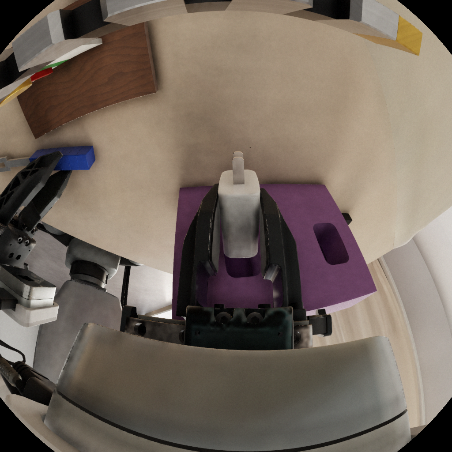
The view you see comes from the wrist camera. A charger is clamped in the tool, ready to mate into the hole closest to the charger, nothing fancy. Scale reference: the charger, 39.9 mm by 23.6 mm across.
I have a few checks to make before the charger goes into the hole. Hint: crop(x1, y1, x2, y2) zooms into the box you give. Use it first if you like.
crop(140, 90, 350, 300)
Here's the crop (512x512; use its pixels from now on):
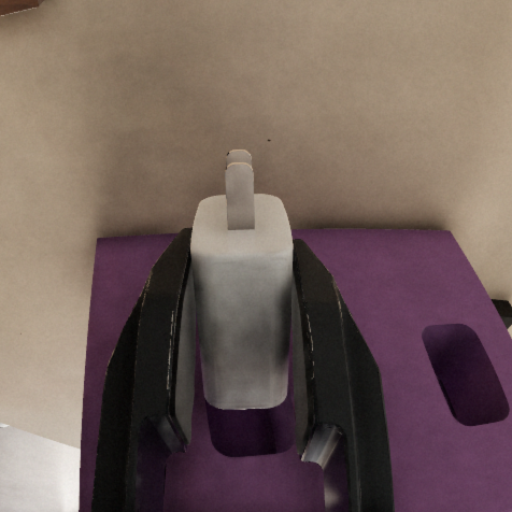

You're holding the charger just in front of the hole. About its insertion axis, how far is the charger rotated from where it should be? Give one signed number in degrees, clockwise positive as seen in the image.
+8°

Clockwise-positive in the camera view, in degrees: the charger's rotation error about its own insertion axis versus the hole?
8°

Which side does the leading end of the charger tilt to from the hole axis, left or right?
Right

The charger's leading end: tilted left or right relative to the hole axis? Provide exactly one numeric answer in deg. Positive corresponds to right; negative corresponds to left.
8

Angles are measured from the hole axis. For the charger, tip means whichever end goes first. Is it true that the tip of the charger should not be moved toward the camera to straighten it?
Yes

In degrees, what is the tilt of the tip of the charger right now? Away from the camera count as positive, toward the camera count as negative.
-16°

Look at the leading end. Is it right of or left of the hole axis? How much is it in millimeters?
2.2 mm left

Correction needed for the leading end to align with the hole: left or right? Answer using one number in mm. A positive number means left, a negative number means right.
-2.2

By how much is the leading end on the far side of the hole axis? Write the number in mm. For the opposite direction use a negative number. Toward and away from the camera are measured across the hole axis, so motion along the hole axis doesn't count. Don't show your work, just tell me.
3.4

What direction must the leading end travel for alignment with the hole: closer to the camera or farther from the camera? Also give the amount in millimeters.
3.4 mm closer

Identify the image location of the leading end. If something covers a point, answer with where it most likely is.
(245, 362)

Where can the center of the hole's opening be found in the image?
(247, 391)

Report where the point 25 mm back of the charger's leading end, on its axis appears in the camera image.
(243, 289)

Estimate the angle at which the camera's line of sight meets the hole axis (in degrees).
32

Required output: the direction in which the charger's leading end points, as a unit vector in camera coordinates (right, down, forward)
[0.06, 0.82, 0.57]

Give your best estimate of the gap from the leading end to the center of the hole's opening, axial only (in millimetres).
10.4

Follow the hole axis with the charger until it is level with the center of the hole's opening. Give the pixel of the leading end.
(242, 381)

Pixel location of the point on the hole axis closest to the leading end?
(250, 373)

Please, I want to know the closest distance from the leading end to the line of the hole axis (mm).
4.1
